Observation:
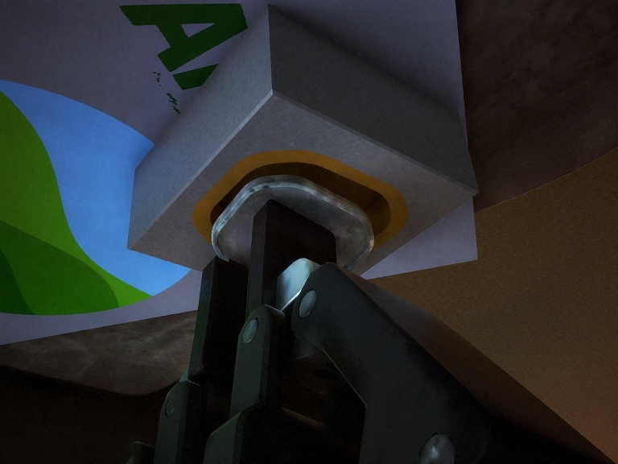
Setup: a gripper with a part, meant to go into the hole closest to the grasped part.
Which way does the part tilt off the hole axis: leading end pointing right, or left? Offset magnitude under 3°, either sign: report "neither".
neither

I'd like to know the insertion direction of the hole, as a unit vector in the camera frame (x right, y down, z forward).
[-0.07, -0.82, 0.57]

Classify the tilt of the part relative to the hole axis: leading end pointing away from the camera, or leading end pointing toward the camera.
away

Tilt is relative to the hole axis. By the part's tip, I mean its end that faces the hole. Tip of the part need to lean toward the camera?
Yes

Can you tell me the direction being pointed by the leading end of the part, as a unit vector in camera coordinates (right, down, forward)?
[-0.08, -0.68, 0.73]

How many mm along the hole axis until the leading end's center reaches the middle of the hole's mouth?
4.5 mm

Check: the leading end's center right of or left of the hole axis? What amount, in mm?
left, 2.5 mm

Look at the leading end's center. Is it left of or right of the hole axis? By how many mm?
left, 2.5 mm

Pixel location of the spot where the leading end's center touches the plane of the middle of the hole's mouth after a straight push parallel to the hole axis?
[292, 219]

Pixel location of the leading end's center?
[293, 233]

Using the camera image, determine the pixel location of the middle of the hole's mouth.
[301, 219]
